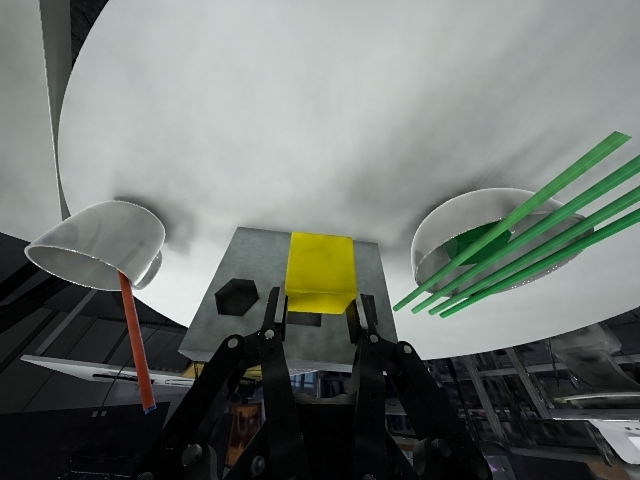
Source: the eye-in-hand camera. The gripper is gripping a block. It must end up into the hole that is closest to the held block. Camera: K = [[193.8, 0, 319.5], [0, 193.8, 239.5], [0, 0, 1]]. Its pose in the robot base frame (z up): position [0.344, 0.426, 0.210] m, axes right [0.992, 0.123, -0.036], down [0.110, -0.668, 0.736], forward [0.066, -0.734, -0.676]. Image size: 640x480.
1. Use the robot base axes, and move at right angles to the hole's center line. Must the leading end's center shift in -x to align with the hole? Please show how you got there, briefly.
Move right ≈ -12.5 mm, along [1.00, 0.00, 0.06]
Move away from the camera ≈ 6.3 mm, along [0.06, 0.00, -1.00]
x: -12.5 × 1.0 + 6.3 × 0.06 = -12.1 mm
Final answer: yes
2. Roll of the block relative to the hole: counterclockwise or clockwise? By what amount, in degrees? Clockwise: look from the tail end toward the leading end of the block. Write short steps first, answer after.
Across its leading end, its midline runs from (288, 284) to (340, 287)
Matched to the hole, that would run from (288, 283) to (340, 288)
So it's rolled about 2° counterclockwise
Final answer: counterclockwise, 2°
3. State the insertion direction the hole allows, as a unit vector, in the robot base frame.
[0.00, -1.00, 0.00]
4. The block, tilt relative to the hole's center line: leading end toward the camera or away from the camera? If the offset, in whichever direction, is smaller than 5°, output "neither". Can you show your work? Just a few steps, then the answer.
If it were straight, the block would be seen about 29° from end-on
It's seen about 22° from end-on
Its tail end leans 29 - 22 = 7° toward the camera, so its leading end points away from the camera
Final answer: away
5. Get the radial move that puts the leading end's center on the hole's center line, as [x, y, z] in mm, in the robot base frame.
[-12.1, 0.0, -7.1]
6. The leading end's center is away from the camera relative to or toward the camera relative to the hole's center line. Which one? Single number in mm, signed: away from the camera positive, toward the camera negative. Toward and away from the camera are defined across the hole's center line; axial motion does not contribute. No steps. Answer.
-6.3
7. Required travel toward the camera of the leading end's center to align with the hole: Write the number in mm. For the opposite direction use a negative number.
-6.3
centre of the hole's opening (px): (300, 302)
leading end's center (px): (315, 285)
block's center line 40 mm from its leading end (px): (320, 266)
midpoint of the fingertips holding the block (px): (317, 287)
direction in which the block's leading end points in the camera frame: [-0.12, 0.57, 0.81]
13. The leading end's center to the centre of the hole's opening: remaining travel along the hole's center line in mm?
Unclear at this size: about 43 to 68 mm. A closer look would help.
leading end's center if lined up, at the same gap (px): (303, 278)
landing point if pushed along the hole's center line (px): (310, 309)
